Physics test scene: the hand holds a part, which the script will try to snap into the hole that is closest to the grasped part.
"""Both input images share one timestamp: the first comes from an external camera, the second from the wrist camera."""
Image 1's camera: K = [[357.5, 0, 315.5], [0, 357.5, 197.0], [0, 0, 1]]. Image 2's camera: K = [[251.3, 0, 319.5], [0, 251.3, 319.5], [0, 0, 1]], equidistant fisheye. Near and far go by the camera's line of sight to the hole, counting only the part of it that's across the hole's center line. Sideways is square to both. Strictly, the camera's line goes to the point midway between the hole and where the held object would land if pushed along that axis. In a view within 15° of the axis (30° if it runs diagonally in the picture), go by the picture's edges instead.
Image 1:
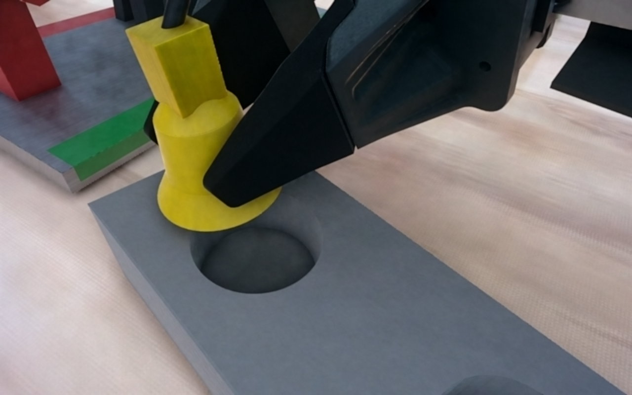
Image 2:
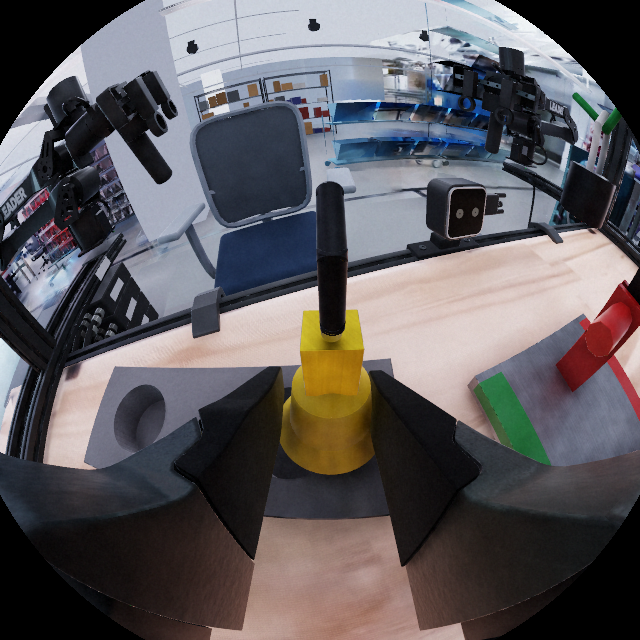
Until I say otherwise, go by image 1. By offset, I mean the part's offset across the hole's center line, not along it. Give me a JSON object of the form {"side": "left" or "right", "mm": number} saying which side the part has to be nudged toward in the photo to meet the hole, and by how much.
{"side": "right", "mm": 8.8}

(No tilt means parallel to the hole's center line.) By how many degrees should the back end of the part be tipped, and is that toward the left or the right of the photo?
9°, toward the right.

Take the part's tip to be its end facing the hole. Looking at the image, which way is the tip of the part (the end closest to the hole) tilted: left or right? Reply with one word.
right

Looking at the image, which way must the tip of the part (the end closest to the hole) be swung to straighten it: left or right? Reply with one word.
left

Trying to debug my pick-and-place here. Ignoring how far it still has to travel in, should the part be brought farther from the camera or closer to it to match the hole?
Closer

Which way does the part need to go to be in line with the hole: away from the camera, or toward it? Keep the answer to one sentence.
It needs to go toward the camera.

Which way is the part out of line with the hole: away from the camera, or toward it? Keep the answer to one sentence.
It is out of line away from the camera.
